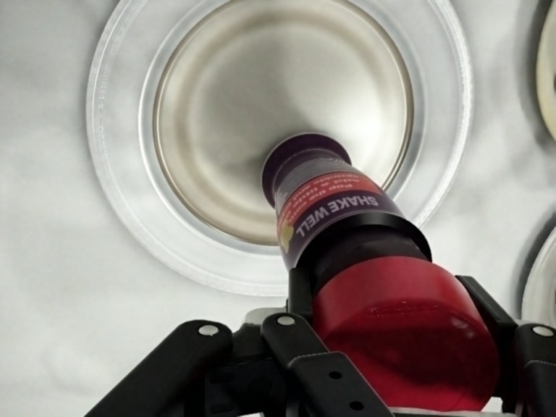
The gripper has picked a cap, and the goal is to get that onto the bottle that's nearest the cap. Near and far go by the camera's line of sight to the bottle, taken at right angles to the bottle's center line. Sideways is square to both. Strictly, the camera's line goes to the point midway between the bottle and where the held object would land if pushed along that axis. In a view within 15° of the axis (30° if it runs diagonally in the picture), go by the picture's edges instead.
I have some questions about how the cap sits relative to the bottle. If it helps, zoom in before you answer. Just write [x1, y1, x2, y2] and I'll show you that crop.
[270, 150, 530, 410]
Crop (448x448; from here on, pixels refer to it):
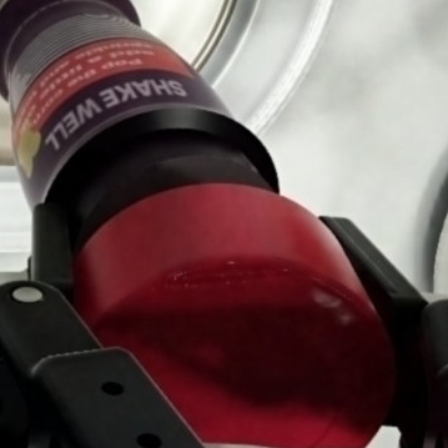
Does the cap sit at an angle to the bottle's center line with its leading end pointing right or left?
Right
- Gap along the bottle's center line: 1.51 cm
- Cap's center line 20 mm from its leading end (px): [229, 389]
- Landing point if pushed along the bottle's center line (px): [176, 253]
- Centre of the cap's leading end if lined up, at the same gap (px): [208, 303]
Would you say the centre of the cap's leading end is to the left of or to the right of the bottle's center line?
Left
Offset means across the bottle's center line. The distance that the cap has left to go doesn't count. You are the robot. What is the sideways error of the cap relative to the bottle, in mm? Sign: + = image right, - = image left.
-0.7 mm
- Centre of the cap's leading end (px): [205, 305]
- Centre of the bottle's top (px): [180, 252]
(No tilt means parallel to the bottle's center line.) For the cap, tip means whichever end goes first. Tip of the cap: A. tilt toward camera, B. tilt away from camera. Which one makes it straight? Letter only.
A
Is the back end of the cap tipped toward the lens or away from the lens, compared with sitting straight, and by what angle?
Toward the lens, 6°
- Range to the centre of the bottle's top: 16.3 cm
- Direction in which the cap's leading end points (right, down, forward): [0.03, -0.42, 0.91]
